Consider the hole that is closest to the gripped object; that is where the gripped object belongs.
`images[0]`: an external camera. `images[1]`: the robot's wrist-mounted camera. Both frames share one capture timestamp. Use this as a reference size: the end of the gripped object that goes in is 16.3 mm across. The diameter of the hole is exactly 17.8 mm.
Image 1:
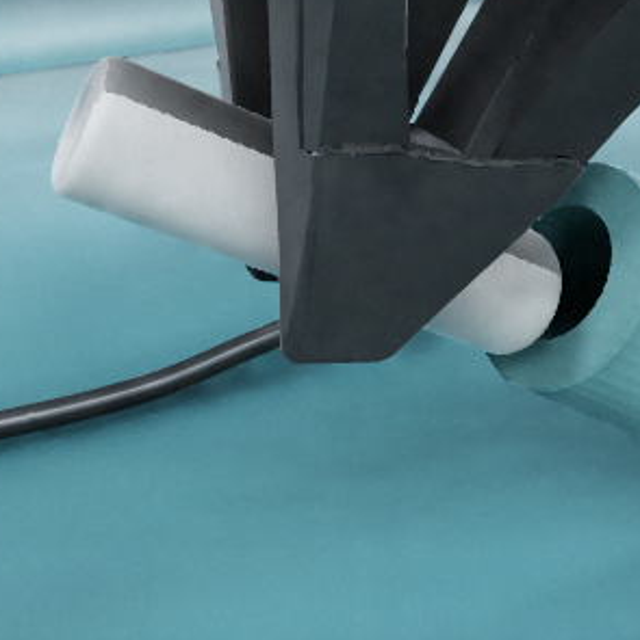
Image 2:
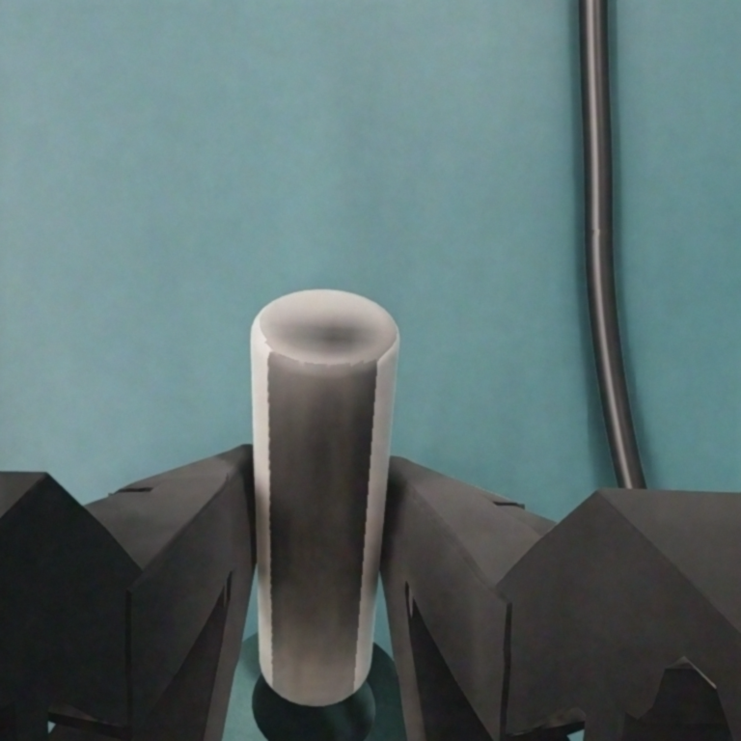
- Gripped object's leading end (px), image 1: x=517, y=293
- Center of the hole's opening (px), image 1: x=554, y=270
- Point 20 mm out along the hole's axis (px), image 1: x=415, y=208
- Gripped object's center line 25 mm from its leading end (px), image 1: x=346, y=226
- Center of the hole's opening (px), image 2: x=314, y=703
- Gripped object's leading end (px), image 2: x=315, y=663
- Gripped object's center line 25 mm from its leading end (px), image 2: x=320, y=542
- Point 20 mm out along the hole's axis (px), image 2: x=333, y=613
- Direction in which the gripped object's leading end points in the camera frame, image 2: [-0.06, 0.82, 0.58]
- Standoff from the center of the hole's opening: 3 mm
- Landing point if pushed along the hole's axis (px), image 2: x=312, y=675
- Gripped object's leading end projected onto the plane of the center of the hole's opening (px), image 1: x=537, y=302
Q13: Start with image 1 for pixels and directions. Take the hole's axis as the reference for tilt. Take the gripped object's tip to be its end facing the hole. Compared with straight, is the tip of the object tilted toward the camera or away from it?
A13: The tip is tilted 6° away from the camera.
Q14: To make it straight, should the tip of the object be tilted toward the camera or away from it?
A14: The tip should be tilted 6° toward the camera.
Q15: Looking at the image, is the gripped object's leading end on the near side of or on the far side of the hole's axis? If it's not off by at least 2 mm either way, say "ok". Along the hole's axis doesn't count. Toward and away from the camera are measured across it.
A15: ok
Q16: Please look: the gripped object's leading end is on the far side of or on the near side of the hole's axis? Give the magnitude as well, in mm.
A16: 1 mm to the far side
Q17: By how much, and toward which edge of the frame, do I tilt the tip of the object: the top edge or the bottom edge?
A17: 2° toward the bottom edge
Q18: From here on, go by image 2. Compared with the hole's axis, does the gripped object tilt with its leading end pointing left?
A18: No
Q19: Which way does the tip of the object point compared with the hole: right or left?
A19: Right
